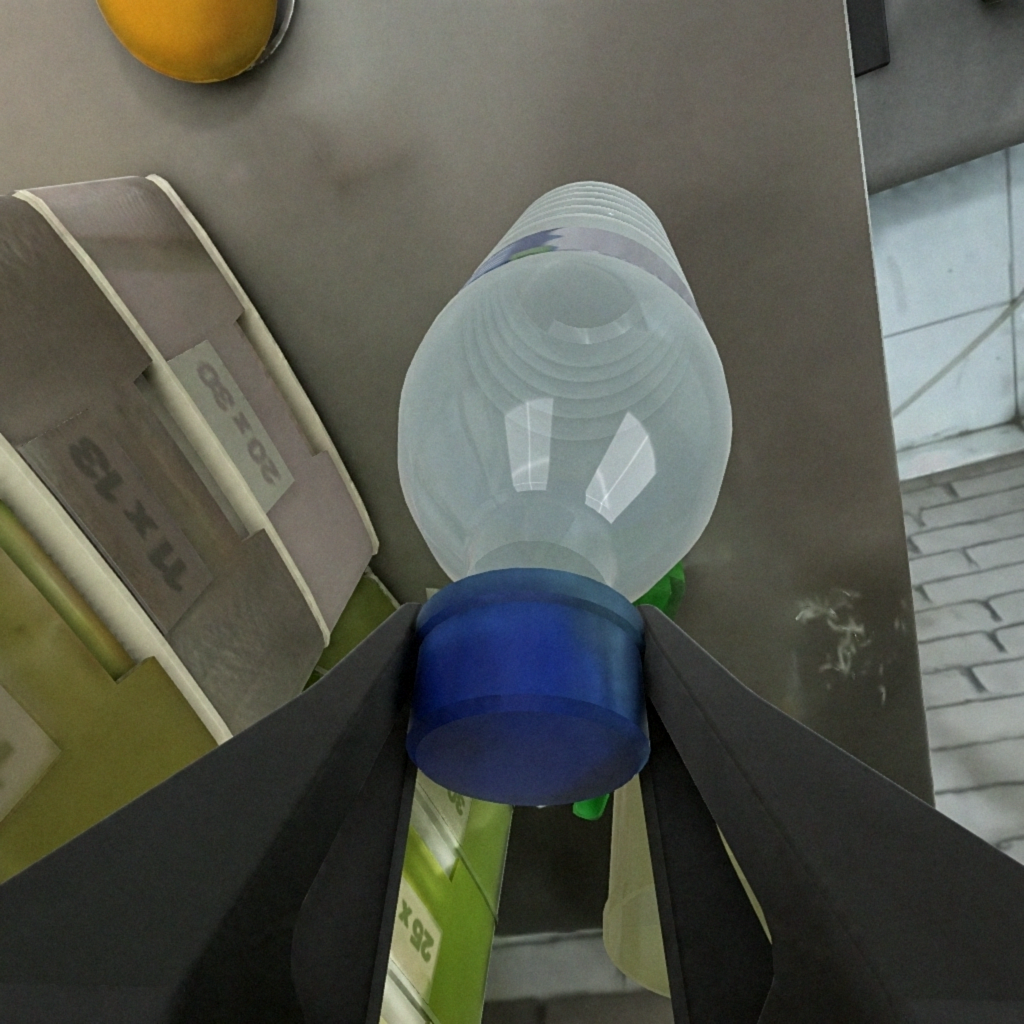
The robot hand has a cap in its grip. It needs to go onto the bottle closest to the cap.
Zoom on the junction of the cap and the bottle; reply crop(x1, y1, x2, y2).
crop(320, 440, 700, 820)
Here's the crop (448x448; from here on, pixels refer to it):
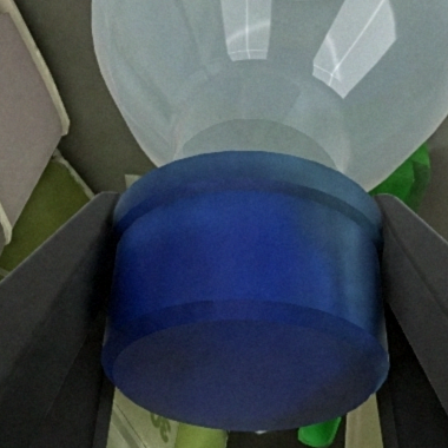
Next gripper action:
Tilt the cap's rear end 6.3° left and 16.9° closer to the camera, pivoting on its leading end. Move the cap 4 mm farther from the camera. Then slide it straight on.
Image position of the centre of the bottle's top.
x=254, y=193
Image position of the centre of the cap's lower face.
x=247, y=233
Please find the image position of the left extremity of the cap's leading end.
x=112, y=225
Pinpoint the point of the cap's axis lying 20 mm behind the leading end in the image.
x=244, y=381
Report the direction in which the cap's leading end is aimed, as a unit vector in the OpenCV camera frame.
[0.03, -0.73, 0.68]
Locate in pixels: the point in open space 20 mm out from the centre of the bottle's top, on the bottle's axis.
x=240, y=288
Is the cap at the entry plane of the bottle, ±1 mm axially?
No
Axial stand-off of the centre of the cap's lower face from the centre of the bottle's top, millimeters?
13 mm
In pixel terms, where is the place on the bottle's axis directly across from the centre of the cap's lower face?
x=245, y=254
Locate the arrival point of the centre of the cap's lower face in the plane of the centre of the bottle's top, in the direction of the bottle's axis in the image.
x=256, y=173
